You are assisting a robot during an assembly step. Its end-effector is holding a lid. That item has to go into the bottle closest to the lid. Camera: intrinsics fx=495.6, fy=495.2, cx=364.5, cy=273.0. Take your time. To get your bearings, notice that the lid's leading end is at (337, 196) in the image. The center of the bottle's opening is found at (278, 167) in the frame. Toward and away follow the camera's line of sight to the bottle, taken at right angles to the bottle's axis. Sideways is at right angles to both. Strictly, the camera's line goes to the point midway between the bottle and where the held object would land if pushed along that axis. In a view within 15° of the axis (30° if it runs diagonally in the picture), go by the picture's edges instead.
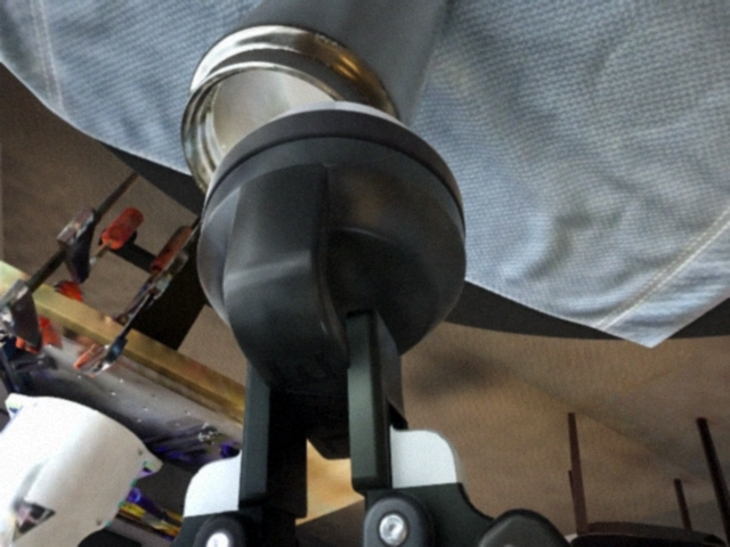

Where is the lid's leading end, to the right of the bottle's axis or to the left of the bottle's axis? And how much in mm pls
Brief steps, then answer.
Leading end at (337, 196), bottle at (278, 167)
Gap along the axis ≈ 9.6 mm
Pushed straight in, it lands at (344, 180)
Its miss has a component of 64.6 px to the right
Scale that way ≈ 2.85 px/mm
Offset = 64.6 / 2.85 = 22.7 mm
Final answer: Right, 22.7 mm
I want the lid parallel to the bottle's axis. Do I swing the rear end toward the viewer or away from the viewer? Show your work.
Leading end at (337, 196)
50 mm back along its center line: (331, 302)
If it were straight, that would be at (292, 302)
The difference has a component of 14.3 px toward the viewer
At about 2.4 px/mm, that's 14.3 / 2.4 = 6.0 mm
Its rear end leans asin(6.0 / 50) = 7° that way, so its leading end points away from the viewer
Final answer: Away
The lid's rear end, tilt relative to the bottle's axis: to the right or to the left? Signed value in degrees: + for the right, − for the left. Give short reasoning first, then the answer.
Leading end at (337, 196)
50 mm back along its center line: (331, 302)
If it were straight, that would be at (292, 302)
The difference has a component of 33.2 px to the right
At about 3.7 px/mm, that's 33.2 / 3.7 = 9.0 mm
Its rear end leans asin(9.0 / 50) = 10° that way, so its leading end points to the left
Final answer: +10
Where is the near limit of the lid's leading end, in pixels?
(384, 111)
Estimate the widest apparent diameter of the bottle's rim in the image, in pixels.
204 px
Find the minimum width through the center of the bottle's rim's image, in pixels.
155 px
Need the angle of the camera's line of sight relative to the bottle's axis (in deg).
39°
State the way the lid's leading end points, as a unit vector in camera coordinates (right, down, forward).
[-0.01, -0.68, 0.73]
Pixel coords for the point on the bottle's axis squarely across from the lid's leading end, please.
(269, 182)
